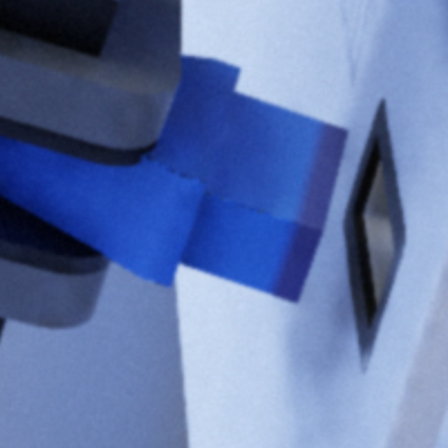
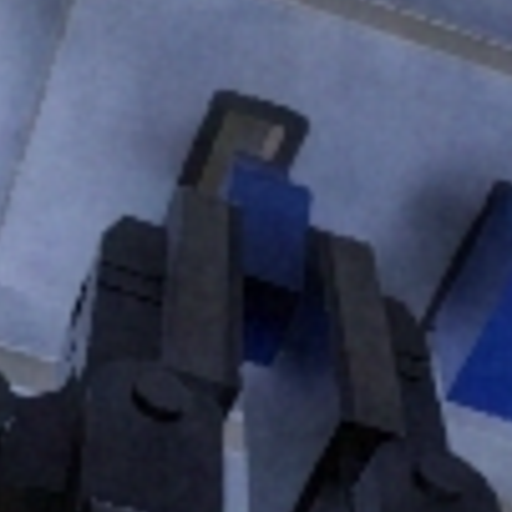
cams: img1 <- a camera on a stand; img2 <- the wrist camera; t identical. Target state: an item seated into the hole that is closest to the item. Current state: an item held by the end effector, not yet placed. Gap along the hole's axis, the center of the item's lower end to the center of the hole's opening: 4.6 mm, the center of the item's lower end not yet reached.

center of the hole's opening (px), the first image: (373, 230)
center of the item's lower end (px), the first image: (324, 215)
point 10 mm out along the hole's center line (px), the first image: (250, 205)
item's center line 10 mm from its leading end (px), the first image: (202, 174)
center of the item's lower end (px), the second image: (235, 224)
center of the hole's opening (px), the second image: (230, 184)
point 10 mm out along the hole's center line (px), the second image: (226, 228)
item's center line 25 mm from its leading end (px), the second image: (247, 314)
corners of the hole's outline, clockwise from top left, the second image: (228, 108), (288, 128), (232, 256), (176, 237)
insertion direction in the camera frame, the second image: [0.08, -0.60, 0.80]
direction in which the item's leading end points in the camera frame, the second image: [-0.02, -0.46, 0.89]
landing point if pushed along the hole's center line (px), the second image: (237, 205)
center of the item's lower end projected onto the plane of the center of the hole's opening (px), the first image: (381, 227)

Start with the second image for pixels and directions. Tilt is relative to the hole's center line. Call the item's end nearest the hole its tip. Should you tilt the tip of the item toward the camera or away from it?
toward

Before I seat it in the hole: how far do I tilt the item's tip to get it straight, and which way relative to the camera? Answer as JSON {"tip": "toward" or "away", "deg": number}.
{"tip": "toward", "deg": 9.6}

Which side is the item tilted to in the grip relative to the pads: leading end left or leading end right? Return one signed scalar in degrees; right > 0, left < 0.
0.8

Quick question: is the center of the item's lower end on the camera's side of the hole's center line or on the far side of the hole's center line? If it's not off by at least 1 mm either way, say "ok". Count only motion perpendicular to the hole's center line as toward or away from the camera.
far side

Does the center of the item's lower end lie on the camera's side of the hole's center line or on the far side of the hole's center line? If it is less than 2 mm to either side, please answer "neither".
far side

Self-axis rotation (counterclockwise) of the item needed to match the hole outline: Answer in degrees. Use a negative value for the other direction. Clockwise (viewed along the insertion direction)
-0.2

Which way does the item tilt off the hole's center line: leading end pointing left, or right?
left

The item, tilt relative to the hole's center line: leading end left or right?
left

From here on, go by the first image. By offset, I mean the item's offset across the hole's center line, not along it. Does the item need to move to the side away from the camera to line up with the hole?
Yes

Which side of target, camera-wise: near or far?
Near.

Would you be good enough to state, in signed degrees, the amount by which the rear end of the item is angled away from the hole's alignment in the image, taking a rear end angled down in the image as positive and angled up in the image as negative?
-6.9°

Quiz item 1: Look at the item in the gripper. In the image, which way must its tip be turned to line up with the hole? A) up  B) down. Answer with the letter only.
A
